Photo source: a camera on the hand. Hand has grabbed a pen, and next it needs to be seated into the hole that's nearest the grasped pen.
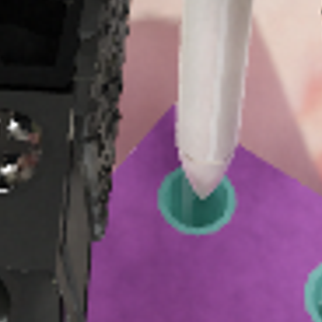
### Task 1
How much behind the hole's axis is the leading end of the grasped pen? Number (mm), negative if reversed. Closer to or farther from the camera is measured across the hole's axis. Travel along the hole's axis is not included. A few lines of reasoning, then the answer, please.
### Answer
Leading end at (202, 195), hole at (197, 198)
Gap along the axis ≈ 8.4 mm
Pushed straight in, it lands at (201, 219)
Its miss has a component of 20.6 px toward the viewer
Scale that way ≈ 5.02 px/mm
Offset = 20.6 / 5.02 = 4.1 mm
So: -4.1
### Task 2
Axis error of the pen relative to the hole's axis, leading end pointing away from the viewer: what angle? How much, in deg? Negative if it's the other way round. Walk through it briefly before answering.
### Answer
If it were straight, the pen would be seen about 30° from end-on
It's seen about 31° from end-on
Its rear end leans 31 - 30 = 1° away from the viewer, so its leading end points toward the viewer
So: -1
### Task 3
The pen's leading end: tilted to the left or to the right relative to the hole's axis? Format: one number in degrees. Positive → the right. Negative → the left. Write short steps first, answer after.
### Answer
Leading end at (202, 195)
30 mm back along its center line: (210, 91)
If it were straight, that would be at (207, 93)
The difference has a component of 2.2 px to the right
At about 6.39 px/mm, that's 2.2 / 6.39 = 0.3 mm
Its rear end leans asin(0.3 / 30) = 1° that way, so its leading end points to the left
So: -1
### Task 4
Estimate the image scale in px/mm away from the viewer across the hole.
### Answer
4.9
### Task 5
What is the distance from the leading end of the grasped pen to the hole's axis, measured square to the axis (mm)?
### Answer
4.2 mm
